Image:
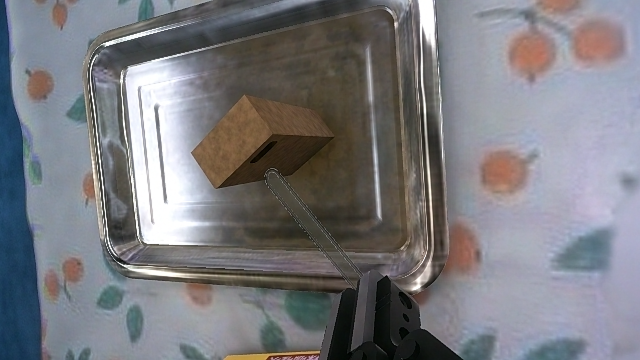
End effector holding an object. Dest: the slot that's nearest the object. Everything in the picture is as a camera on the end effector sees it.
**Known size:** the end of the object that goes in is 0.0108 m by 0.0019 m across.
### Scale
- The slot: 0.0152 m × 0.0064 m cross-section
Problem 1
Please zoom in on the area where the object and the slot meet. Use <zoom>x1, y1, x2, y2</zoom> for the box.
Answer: <zoom>190, 100, 320, 230</zoom>
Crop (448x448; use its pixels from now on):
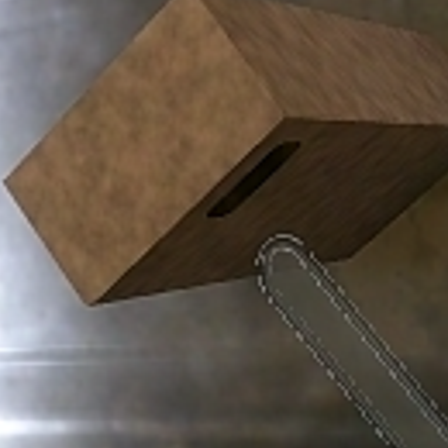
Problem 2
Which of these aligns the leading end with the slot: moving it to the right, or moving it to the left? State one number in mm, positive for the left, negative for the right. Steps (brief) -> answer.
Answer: Leading end at [264, 245], slot at [253, 180]
Gap along the axis ≈ 8.2 mm
Pushed straight in, it lands at [227, 193]
Its miss has a component of 29.1 px to the left
Scale that way ≈ 8.02 px/mm
Offset = 29.1 / 8.02 = 3.6 mm
So: -3.6
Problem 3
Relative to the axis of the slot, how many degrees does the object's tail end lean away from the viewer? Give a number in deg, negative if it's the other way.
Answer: 1
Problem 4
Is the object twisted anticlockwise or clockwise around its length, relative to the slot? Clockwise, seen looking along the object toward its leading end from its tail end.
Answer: Anticlockwise
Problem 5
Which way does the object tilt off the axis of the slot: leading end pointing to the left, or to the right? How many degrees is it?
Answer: Left, 5°
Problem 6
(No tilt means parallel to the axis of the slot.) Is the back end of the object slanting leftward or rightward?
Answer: It slants rightward.
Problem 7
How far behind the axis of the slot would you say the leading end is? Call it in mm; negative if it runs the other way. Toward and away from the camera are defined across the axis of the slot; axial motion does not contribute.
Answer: -1.5
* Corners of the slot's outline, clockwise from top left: [200, 218], [280, 141], [306, 142], [228, 216]
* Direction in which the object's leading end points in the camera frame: [-0.65, -0.75, 0.13]
